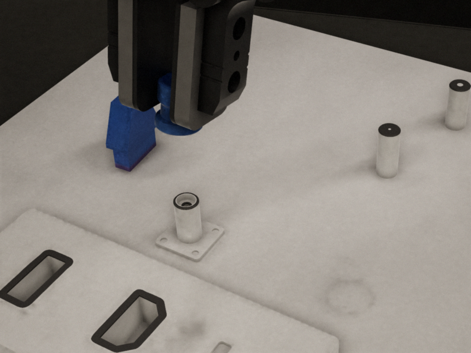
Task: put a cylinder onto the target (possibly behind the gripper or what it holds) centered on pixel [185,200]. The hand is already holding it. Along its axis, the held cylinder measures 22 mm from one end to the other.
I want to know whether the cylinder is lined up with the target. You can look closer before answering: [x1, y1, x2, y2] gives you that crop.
[90, 90, 260, 260]
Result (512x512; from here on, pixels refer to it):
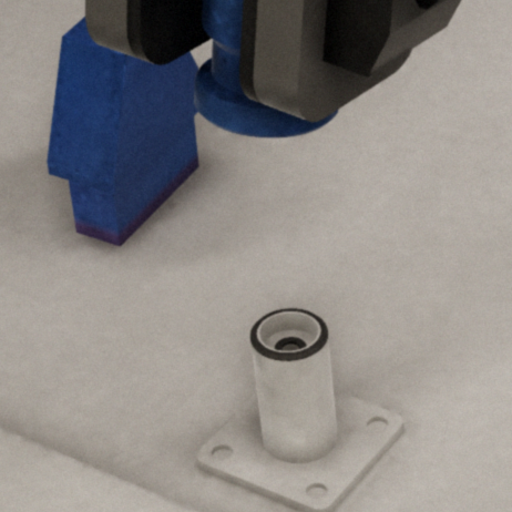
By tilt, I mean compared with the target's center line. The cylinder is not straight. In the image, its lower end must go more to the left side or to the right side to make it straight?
right
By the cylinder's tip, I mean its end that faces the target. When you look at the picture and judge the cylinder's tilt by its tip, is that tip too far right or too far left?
The tip is too far left.
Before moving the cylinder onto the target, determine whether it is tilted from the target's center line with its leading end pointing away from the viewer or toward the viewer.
toward
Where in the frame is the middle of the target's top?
(288, 331)
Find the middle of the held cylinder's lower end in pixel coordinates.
(266, 107)
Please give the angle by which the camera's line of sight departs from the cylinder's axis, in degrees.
62
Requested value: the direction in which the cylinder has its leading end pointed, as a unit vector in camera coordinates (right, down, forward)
[-0.07, 0.86, 0.51]
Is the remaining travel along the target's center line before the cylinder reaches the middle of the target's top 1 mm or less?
no
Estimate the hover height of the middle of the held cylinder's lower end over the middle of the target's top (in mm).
29.5
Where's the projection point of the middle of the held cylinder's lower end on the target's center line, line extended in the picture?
(266, 107)
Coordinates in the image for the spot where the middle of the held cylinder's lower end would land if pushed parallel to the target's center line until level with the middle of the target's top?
(288, 332)
